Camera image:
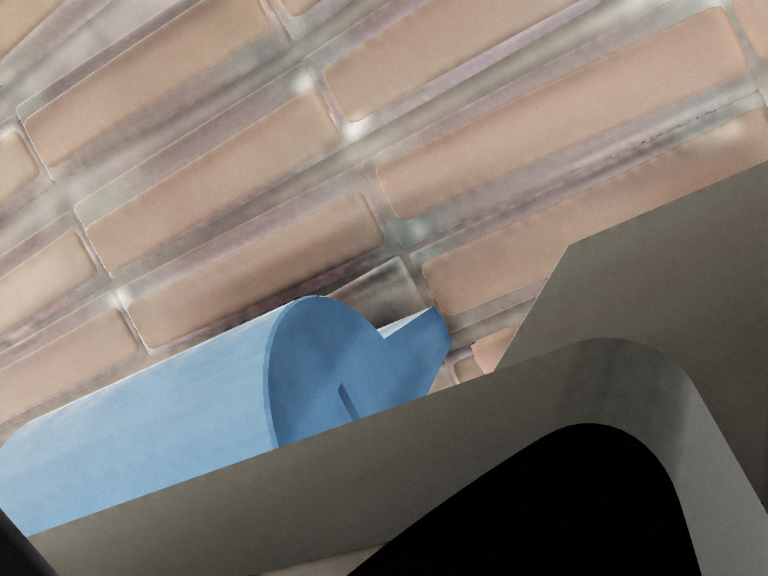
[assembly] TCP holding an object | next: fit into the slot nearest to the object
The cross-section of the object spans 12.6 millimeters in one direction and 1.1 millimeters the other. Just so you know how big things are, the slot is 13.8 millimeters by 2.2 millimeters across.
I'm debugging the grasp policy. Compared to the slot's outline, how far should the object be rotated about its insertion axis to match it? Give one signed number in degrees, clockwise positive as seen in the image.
12°
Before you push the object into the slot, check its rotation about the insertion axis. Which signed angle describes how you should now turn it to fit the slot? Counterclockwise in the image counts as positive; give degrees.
-12°
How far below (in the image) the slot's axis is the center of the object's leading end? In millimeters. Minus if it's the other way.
0.3
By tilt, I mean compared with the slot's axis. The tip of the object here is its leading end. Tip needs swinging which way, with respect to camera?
Toward the camera.
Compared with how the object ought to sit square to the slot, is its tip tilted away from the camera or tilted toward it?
Away from the camera
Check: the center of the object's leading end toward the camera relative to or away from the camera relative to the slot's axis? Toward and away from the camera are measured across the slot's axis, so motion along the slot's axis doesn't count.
toward
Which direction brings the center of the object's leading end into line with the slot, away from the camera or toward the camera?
away
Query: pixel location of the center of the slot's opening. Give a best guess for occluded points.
(359, 425)
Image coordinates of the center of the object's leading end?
(489, 381)
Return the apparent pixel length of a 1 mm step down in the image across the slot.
6.8
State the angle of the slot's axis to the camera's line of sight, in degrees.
59°
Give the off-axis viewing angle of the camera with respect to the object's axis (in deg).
61°
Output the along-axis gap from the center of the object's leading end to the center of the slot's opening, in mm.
22.8 mm
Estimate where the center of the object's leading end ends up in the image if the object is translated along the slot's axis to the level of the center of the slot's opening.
(353, 429)
